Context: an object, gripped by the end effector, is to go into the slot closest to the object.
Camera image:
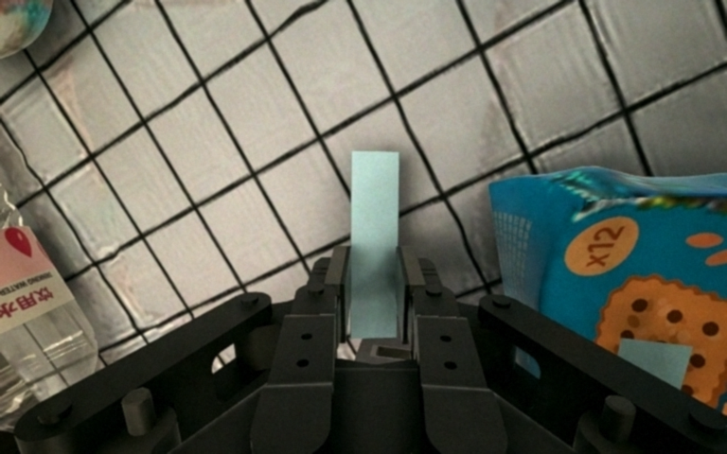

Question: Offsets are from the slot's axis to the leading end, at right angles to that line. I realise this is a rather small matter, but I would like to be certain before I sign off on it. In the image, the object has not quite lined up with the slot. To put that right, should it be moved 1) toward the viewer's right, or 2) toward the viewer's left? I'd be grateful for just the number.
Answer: 1

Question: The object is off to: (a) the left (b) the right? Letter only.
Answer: a

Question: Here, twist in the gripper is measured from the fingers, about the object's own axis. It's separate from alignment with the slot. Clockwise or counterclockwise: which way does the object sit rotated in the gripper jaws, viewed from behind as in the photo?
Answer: Counterclockwise

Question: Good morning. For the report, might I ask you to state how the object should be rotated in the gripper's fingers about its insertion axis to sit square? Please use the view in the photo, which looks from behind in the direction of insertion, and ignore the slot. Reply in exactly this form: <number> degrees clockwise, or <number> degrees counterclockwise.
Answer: 7 degrees clockwise

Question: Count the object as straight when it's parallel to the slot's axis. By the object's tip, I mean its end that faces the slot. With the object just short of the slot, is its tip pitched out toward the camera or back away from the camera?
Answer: Out toward the camera

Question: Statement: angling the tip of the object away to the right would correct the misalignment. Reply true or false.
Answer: false

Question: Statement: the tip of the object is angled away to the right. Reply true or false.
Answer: true

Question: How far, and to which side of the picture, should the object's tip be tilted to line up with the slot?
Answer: 2° to the left

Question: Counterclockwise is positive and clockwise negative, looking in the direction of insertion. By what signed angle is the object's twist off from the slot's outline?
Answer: +16°

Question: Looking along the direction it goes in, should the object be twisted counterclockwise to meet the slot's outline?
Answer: No.
